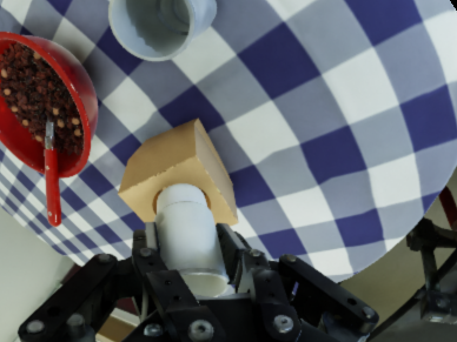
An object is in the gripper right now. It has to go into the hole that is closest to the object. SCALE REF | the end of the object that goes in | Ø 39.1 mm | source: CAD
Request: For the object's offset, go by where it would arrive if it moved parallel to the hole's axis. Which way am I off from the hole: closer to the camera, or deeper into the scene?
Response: Closer to the camera.

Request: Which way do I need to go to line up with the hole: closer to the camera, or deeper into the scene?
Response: Deeper into the scene.

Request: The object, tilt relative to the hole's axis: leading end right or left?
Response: left

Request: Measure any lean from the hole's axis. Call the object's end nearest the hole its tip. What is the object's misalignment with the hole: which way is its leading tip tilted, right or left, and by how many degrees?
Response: Left, 8 degrees

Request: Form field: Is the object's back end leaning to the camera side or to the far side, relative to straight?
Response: The back end leans 8° to the far side.

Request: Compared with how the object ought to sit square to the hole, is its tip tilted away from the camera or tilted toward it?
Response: Toward it

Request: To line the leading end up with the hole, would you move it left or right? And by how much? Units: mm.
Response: 1.3 mm right

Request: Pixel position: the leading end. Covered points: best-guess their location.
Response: (180, 197)

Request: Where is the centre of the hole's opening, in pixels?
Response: (181, 206)

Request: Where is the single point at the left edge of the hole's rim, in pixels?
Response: (152, 205)

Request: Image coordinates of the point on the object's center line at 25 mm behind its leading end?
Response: (183, 226)

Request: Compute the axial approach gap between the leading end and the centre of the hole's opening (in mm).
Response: 6.5

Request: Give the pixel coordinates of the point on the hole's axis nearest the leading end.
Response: (181, 212)

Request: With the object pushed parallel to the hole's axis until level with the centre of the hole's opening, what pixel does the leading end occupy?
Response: (180, 191)

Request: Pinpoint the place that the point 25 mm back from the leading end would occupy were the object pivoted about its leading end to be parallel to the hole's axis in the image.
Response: (178, 222)
